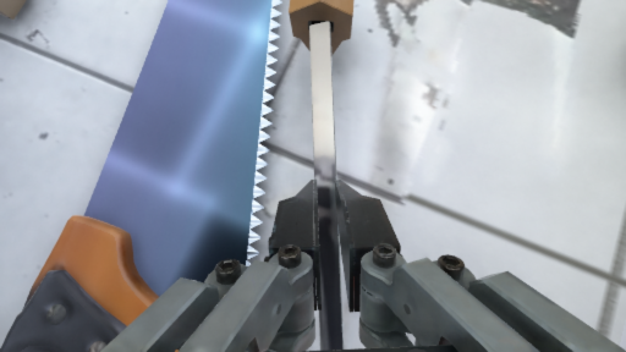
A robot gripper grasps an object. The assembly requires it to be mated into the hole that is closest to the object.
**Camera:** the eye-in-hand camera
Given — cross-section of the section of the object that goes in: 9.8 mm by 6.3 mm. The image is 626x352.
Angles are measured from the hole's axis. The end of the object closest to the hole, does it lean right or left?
It leans left.

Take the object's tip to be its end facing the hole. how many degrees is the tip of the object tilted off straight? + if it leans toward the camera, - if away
+2°

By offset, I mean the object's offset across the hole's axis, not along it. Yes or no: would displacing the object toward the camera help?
No

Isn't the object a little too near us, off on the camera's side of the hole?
Yes

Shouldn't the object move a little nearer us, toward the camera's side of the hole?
No
